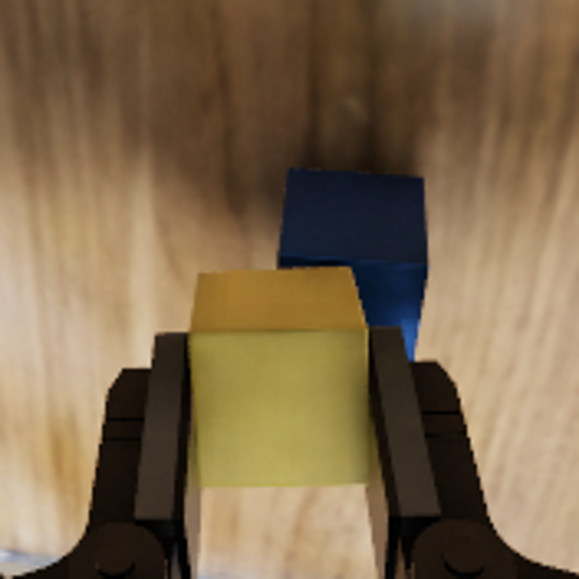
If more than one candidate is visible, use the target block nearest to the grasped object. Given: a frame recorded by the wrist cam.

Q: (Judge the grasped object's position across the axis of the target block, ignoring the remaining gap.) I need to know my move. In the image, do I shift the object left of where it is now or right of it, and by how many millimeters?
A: Right of it, 11.9 mm

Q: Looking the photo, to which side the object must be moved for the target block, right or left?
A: Right

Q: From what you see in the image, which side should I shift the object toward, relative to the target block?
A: The right

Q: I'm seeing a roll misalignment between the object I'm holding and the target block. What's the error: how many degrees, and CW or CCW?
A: 5° CCW

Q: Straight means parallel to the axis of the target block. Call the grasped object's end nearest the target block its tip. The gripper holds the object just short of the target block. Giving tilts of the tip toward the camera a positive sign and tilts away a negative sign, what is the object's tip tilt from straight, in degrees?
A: -23°

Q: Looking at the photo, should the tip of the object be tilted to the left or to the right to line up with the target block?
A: To the right.

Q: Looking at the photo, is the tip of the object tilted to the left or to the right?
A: To the left.

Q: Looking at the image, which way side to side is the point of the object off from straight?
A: Left
